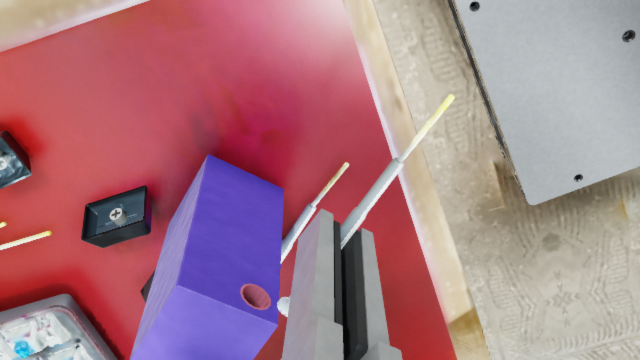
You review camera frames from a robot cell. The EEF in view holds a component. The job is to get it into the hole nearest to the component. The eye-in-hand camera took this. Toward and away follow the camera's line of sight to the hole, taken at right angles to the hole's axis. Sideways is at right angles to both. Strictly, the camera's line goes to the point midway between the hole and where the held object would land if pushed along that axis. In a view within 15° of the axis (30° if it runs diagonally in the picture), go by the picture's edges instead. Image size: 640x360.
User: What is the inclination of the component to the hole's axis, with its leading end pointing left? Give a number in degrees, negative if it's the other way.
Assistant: 1.0
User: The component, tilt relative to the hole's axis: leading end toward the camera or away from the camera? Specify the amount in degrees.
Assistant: toward, 1.1 degrees
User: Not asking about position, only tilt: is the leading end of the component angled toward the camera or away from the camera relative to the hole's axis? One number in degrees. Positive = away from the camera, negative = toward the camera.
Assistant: -1.1
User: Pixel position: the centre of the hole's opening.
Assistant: (255, 296)
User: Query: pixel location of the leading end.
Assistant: (286, 309)
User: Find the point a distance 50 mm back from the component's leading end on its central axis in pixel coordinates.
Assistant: (374, 194)
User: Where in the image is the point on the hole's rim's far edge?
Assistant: (261, 289)
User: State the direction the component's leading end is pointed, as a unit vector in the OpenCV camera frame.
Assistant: [-0.52, 0.73, 0.44]
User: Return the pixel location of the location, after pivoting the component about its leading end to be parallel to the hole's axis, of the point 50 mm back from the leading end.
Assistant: (371, 193)
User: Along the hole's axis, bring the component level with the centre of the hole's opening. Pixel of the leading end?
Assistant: (285, 310)
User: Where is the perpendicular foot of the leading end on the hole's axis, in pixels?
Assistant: (256, 295)
